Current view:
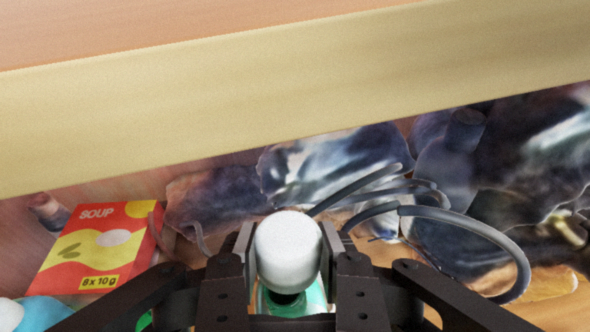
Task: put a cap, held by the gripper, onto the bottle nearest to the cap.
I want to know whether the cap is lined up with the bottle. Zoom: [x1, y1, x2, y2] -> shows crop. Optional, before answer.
[230, 192, 370, 332]
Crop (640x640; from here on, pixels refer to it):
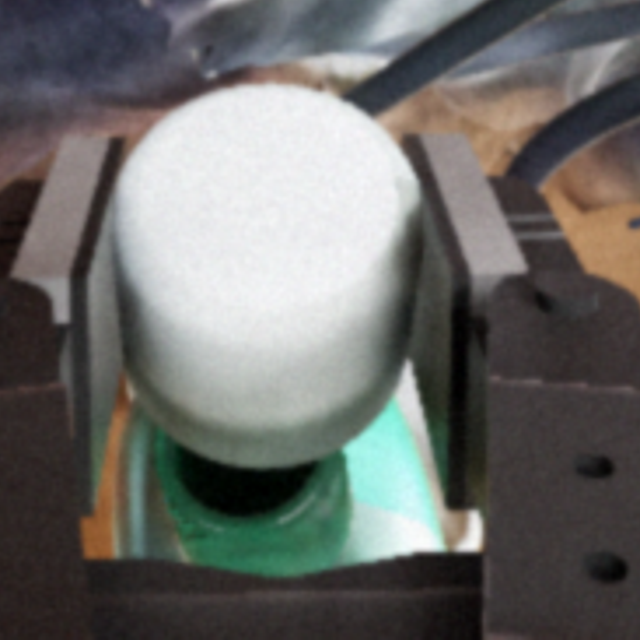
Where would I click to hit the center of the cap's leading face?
[265, 327]
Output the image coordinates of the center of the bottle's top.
[246, 438]
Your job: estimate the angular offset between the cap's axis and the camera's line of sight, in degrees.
31°
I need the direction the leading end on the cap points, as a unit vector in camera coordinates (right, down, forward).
[-0.03, 0.75, 0.66]
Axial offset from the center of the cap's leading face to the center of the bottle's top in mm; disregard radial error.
22.9 mm
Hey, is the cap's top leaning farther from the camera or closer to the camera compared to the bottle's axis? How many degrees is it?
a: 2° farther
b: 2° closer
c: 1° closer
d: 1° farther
a
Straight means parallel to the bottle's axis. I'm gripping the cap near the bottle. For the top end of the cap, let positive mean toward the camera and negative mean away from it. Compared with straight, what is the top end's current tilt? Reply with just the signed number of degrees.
-2
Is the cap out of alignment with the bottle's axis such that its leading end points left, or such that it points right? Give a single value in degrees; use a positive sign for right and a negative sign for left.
-7
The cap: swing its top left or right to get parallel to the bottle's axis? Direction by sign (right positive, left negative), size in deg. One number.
-7
